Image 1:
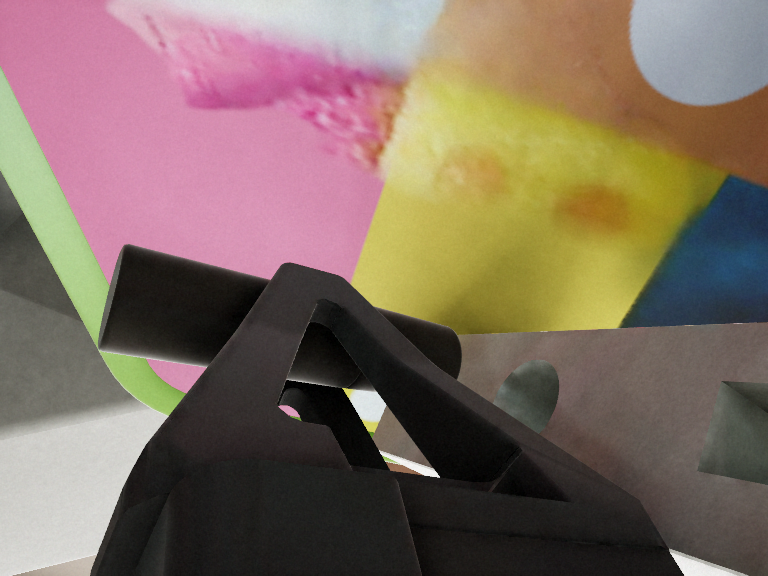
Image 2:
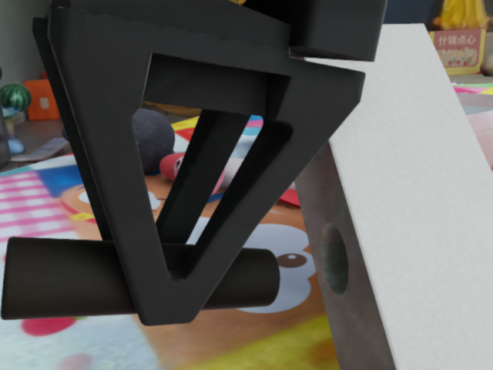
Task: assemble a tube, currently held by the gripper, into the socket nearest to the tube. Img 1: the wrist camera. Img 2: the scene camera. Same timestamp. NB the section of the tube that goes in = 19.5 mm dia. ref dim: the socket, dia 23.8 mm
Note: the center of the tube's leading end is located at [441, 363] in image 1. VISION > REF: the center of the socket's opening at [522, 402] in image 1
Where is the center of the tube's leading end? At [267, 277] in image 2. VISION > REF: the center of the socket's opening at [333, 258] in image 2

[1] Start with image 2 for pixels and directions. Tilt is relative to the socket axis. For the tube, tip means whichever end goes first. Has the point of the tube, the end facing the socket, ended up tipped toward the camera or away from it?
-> Away from it
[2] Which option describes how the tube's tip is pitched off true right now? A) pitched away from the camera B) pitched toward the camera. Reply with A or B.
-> A
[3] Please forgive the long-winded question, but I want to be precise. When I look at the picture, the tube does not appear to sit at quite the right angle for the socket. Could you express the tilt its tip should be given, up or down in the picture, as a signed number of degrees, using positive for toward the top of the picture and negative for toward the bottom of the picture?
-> +7°
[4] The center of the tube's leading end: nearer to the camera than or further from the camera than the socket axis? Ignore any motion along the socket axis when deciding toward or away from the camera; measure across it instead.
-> nearer
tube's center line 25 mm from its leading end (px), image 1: [348, 344]
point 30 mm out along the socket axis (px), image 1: [428, 348]
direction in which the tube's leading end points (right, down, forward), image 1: [0.87, 0.22, 0.44]
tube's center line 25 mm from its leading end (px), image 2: [192, 277]
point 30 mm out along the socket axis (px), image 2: [245, 269]
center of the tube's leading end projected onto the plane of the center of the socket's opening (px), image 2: [336, 268]
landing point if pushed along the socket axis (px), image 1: [513, 404]
